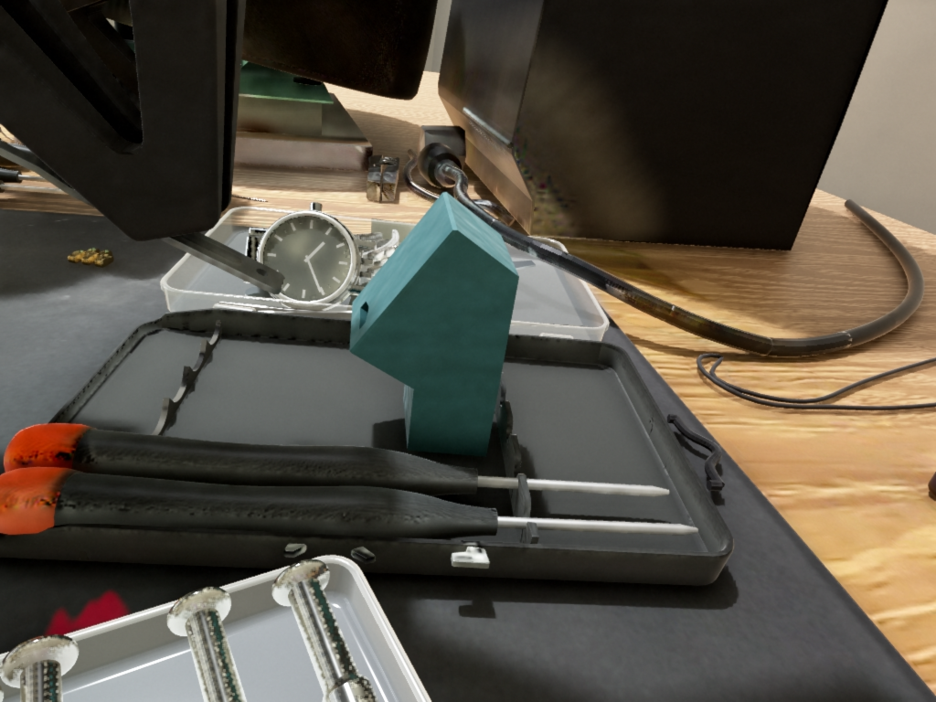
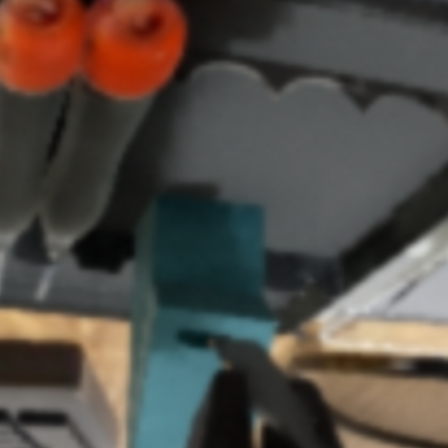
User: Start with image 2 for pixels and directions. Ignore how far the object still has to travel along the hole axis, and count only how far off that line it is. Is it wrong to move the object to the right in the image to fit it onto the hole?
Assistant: Yes

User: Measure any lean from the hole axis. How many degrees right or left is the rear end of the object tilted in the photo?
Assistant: 3.5° right.

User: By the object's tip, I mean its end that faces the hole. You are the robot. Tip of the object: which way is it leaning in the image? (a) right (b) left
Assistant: b

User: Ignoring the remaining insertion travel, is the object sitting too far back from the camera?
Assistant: No.

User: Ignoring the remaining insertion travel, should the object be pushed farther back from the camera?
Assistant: Yes.

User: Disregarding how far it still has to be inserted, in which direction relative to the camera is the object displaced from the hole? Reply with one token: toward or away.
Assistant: toward

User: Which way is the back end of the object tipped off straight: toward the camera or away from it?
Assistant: The back end is tipped toward the camera.

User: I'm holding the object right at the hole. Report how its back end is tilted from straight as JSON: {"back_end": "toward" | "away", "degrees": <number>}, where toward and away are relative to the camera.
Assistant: {"back_end": "toward", "degrees": 5.2}

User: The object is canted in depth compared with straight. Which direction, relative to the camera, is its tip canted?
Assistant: Away from the camera
